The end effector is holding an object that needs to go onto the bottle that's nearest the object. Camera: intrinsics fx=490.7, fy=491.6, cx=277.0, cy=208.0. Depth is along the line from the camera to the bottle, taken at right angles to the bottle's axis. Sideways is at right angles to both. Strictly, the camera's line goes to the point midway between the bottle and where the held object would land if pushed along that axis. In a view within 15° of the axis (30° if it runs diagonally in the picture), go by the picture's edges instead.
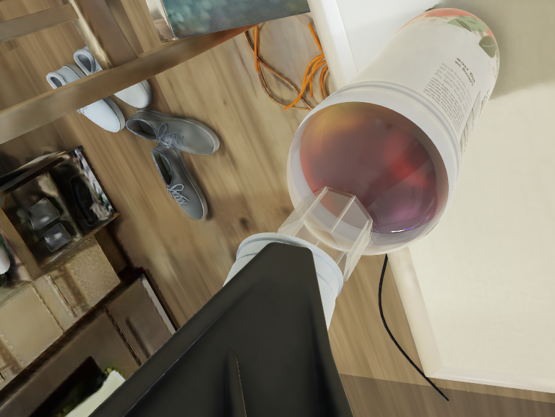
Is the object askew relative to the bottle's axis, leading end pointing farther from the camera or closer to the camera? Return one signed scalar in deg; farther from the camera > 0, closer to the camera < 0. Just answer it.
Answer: -9

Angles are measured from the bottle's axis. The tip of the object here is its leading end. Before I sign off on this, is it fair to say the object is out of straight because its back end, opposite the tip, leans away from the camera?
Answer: Yes

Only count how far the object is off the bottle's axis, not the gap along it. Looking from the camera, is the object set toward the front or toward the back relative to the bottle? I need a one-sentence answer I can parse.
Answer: It is set toward the front.

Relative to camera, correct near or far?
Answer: Far

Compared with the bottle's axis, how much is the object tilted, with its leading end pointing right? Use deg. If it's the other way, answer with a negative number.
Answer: -13
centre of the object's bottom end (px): (289, 267)
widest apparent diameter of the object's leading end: 110 px
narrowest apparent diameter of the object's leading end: 58 px
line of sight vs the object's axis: 58°
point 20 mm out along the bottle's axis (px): (282, 297)

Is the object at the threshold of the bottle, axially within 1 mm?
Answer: no
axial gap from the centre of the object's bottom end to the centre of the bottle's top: 10.3 mm
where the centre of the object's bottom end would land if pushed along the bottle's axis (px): (304, 247)
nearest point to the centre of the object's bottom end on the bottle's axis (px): (297, 275)
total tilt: 16°
